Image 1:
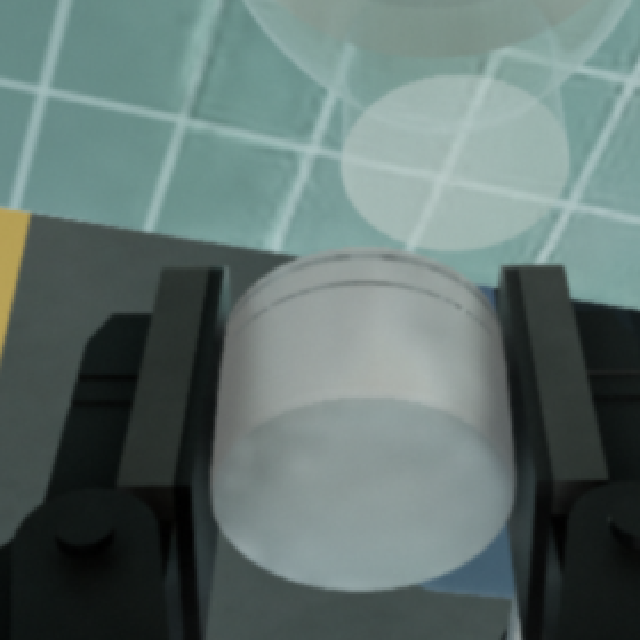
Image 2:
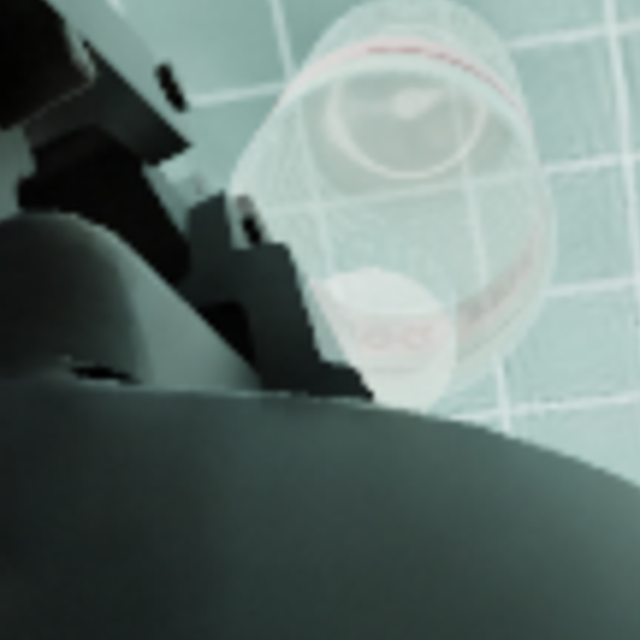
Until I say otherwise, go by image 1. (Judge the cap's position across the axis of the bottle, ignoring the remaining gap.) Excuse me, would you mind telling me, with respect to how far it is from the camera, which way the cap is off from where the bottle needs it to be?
Too far from the camera

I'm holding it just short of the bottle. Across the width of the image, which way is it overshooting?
To the left.

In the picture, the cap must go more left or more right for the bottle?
More right
